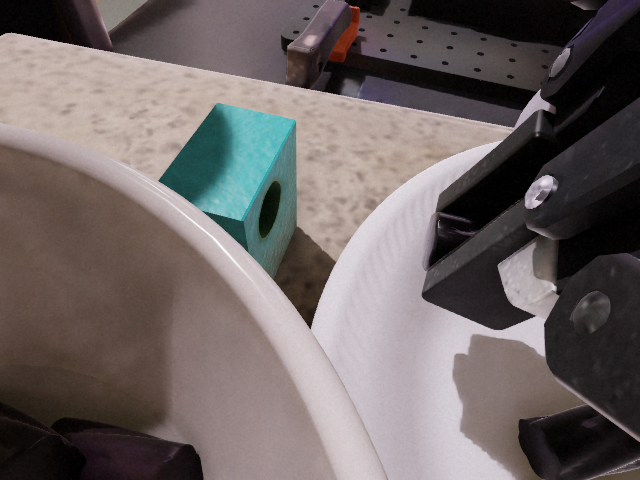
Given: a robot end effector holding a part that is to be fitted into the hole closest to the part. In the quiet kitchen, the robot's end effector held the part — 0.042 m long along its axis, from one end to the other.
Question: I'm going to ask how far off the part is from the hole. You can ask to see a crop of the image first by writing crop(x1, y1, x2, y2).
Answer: crop(170, 50, 460, 340)
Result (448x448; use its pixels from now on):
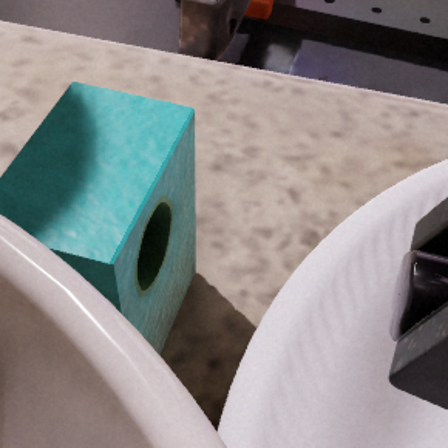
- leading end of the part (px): (395, 292)
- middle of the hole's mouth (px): (154, 246)
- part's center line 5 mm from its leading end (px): (427, 301)
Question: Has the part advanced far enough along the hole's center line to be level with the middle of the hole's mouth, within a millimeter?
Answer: no
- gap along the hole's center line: 42.6 mm
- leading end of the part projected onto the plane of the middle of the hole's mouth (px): (143, 229)
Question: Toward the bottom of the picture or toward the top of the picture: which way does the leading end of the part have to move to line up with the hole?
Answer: down
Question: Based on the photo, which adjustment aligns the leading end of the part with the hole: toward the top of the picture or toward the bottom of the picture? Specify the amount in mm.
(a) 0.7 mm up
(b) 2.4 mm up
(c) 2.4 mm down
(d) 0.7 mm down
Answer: c
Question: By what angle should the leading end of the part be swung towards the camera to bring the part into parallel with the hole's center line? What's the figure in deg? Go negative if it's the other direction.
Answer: -1
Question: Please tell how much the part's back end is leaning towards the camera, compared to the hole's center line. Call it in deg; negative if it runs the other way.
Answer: -1
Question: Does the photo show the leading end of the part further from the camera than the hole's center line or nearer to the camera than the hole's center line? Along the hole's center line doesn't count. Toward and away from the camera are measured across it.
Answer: nearer
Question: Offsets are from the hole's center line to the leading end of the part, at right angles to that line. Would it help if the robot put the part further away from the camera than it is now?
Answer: Yes
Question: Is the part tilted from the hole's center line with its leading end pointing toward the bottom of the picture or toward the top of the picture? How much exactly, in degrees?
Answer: 1 deg up
